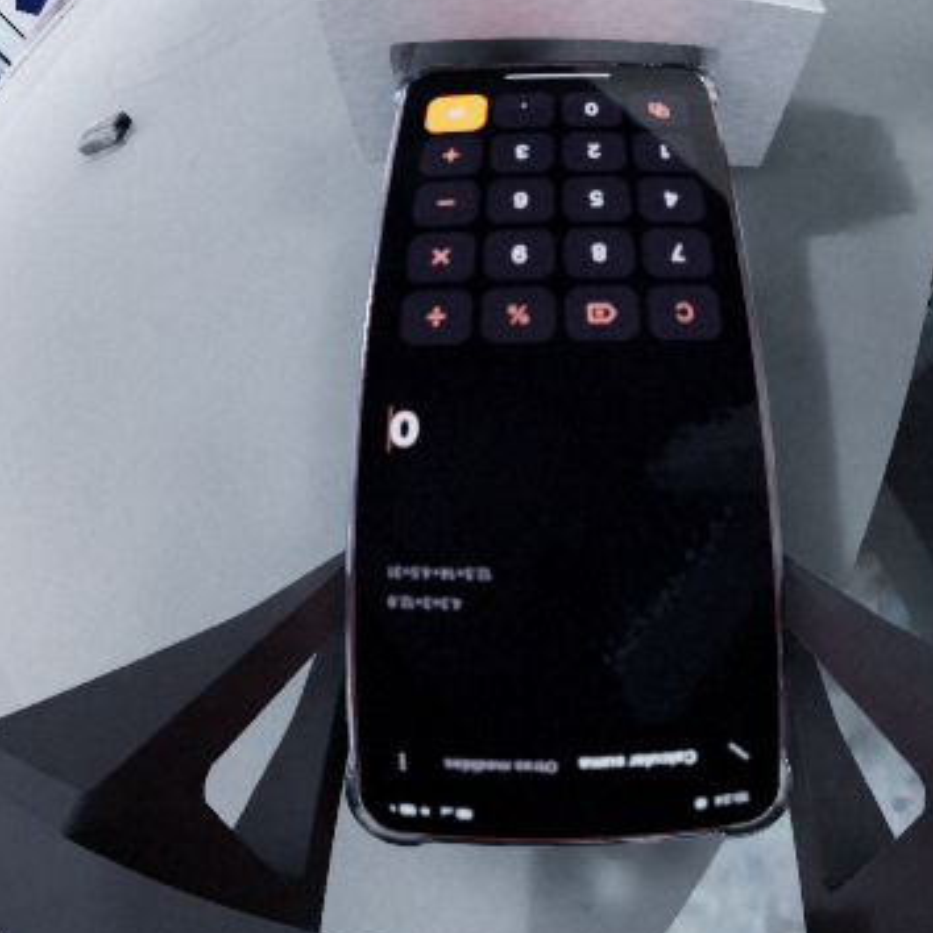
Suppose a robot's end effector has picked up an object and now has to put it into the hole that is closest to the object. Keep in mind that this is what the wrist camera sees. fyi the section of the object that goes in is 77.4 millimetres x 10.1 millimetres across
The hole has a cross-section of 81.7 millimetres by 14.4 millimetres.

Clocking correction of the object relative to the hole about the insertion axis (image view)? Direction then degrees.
CW 3 deg

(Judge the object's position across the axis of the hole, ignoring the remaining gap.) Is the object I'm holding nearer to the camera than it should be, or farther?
It's farther than it should be.

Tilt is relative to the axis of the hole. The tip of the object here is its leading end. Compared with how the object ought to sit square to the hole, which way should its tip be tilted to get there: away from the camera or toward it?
Away from the camera
